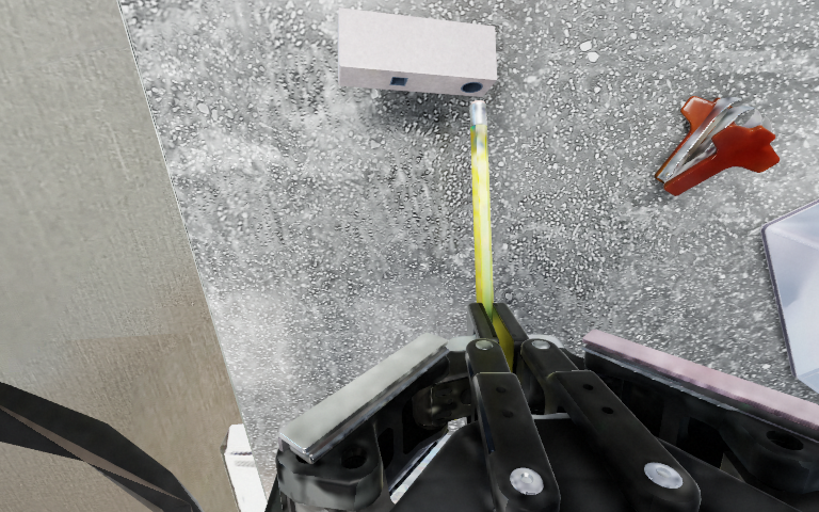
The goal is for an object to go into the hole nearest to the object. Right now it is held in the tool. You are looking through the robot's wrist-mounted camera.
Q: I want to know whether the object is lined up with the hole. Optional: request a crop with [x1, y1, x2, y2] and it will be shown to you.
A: [420, 50, 540, 170]
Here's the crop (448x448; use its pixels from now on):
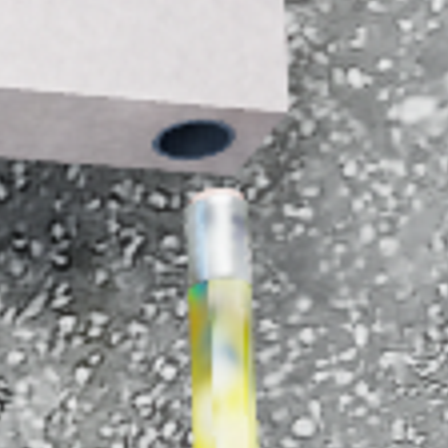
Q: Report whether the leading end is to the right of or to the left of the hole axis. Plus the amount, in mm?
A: 2.1 mm right
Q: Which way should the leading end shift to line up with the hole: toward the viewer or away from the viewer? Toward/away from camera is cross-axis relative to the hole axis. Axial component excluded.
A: away
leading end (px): [213, 197]
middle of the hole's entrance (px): [193, 140]
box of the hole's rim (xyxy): [158, 122, 229, 157]
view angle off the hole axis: 63°
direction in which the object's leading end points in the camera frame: [-0.02, -1.00, 0.05]
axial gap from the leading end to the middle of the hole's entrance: 8.4 mm
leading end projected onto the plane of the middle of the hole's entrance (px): [210, 130]
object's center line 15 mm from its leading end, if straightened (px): [218, 317]
